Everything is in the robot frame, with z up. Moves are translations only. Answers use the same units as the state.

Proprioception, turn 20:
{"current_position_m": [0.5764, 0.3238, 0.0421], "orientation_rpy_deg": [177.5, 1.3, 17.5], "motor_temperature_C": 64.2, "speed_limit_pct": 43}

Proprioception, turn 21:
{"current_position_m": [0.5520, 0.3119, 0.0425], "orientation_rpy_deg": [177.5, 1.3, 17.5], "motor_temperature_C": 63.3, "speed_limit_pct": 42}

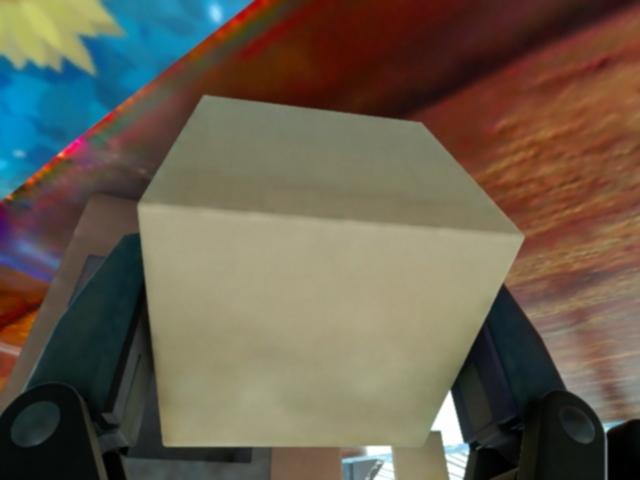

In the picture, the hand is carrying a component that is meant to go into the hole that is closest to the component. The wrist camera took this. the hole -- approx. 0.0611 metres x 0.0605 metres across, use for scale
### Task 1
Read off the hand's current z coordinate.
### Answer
0.0425 m
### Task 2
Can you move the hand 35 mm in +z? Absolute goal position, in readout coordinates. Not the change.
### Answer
[0.5520, 0.3119, 0.0775]
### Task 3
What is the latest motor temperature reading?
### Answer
63.3 C
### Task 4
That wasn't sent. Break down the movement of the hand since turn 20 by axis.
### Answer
[-0.0244, -0.0119, 0.0004]
